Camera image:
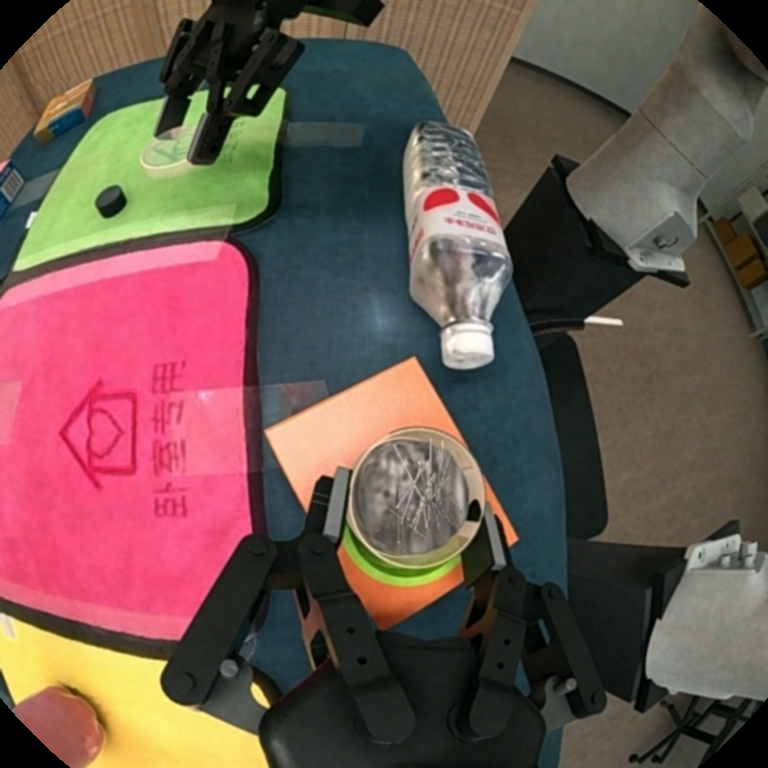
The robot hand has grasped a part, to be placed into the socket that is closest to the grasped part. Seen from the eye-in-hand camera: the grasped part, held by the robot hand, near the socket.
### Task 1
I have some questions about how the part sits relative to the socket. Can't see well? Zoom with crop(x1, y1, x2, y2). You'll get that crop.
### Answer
crop(220, 280, 520, 580)
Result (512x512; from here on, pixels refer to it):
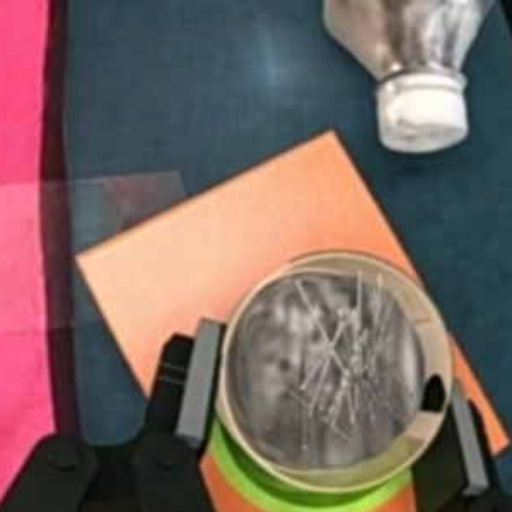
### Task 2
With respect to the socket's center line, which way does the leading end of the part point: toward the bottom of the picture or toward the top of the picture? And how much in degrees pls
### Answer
1 degree down
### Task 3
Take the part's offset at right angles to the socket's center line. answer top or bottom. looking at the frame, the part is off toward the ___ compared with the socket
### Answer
top
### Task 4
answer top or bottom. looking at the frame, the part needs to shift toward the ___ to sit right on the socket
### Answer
bottom
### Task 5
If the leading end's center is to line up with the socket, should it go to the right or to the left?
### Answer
Right
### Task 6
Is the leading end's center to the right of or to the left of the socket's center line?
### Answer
Left
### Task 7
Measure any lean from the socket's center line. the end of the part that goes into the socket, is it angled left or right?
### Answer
left
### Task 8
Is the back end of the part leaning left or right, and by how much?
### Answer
Right, 2°
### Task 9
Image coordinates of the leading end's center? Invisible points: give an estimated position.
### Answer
[315, 371]
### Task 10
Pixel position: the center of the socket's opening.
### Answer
[327, 405]
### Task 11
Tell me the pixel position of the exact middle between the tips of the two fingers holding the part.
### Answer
[323, 379]
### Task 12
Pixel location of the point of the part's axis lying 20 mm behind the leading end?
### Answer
[337, 372]
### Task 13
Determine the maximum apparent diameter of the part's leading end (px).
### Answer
206
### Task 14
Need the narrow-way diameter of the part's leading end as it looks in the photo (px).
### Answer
201
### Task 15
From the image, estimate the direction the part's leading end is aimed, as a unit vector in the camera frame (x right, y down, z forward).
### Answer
[-0.21, 0.30, 0.93]
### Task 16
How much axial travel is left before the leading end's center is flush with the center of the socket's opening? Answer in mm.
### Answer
4.7 mm
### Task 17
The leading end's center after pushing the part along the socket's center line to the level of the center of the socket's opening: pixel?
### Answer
[311, 370]
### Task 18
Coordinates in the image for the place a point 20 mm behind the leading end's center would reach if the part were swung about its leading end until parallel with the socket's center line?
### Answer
[335, 373]
